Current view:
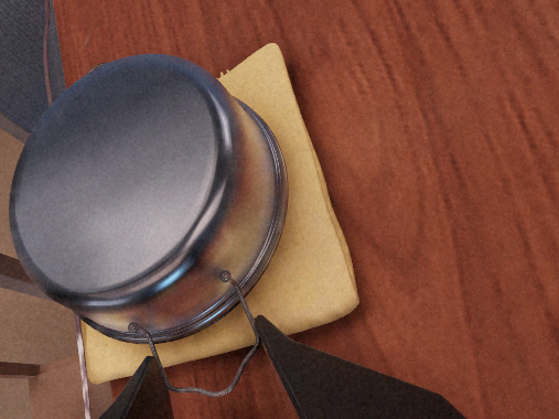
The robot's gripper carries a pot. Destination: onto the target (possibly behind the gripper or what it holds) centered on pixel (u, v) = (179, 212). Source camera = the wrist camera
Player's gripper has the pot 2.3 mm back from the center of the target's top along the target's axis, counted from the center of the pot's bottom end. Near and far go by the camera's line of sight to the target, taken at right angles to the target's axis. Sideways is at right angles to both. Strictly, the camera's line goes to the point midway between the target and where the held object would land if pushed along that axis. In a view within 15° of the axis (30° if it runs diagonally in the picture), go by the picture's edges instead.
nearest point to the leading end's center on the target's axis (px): (176, 210)
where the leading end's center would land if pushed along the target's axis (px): (161, 213)
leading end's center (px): (158, 211)
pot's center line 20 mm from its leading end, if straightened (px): (127, 188)
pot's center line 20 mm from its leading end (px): (127, 188)
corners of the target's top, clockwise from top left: (56, 152), (275, 39), (358, 300), (84, 381)
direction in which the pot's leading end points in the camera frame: [0.37, 0.20, 0.91]
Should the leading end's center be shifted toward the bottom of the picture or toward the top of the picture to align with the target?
up
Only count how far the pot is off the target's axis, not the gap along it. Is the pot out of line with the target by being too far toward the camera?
No
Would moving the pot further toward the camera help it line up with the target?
Yes
